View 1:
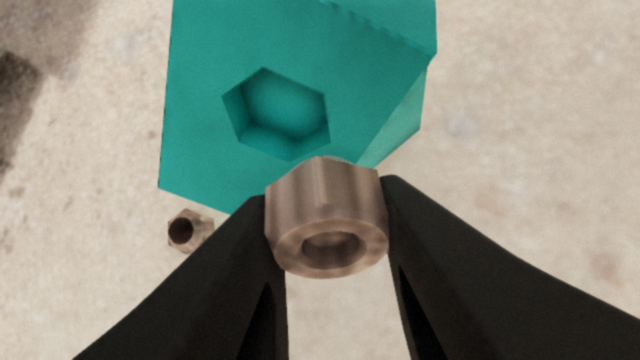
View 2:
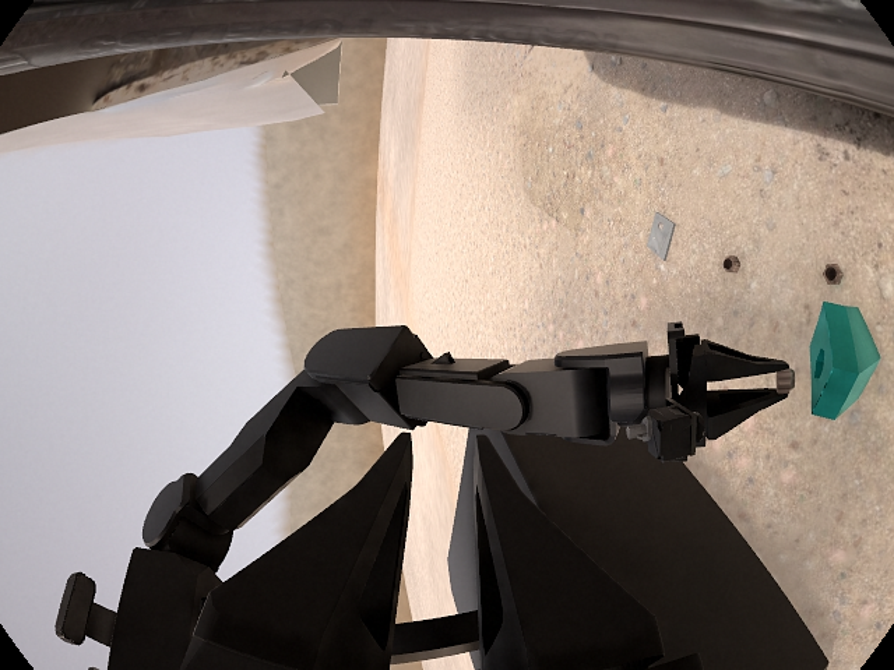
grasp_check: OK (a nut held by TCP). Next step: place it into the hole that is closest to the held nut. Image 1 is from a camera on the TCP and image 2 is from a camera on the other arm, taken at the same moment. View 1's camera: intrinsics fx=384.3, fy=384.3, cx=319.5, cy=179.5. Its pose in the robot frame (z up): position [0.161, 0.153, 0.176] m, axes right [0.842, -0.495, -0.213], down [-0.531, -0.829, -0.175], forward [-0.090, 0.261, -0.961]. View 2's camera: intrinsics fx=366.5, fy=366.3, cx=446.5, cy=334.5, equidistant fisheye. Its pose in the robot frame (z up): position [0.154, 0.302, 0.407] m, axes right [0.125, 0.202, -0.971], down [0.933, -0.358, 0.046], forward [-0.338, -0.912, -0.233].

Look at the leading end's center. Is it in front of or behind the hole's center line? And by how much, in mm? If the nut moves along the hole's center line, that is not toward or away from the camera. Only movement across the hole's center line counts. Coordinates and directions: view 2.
behind, 1.2 mm
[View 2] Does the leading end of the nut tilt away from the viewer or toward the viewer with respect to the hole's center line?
toward
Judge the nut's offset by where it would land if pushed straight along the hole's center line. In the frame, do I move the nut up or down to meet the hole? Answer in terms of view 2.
up
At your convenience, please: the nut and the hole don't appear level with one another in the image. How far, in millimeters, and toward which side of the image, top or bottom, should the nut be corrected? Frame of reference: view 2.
Toward the top, 15.0 mm
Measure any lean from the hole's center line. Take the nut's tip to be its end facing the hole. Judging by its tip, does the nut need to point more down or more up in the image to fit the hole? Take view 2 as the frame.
down
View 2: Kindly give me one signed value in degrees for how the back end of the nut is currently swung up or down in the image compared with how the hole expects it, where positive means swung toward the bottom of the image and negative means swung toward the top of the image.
+14.3°
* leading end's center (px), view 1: (323, 180)
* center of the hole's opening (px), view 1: (277, 120)
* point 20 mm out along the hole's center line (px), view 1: (252, 183)
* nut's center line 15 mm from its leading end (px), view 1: (330, 249)
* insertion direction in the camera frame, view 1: [0.18, -0.74, 0.65]
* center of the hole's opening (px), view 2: (819, 364)
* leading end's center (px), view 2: (794, 379)
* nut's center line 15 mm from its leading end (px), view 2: (777, 380)
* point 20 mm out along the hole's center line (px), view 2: (798, 359)
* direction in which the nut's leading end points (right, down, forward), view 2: [0.68, -0.07, -0.73]
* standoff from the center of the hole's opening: 20.1 mm
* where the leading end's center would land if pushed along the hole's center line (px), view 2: (815, 384)
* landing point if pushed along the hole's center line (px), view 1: (339, 113)
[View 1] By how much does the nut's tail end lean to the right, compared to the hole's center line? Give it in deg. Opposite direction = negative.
14.4
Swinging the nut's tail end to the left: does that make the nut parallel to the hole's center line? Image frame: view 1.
yes
